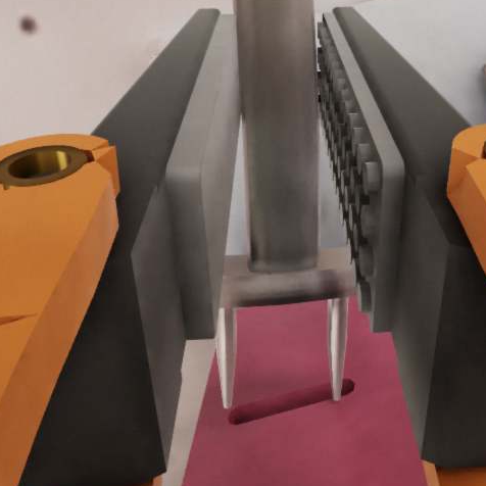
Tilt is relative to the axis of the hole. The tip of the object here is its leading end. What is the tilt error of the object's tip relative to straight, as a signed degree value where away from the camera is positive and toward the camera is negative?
+7°
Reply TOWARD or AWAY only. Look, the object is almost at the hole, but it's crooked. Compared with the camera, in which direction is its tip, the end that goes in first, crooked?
AWAY
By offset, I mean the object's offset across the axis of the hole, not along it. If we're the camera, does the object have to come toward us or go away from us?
away from us
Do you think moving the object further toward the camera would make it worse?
Yes
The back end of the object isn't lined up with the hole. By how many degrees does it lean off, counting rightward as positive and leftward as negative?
+12°
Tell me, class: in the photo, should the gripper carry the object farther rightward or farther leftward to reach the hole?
It should carry it farther rightward.
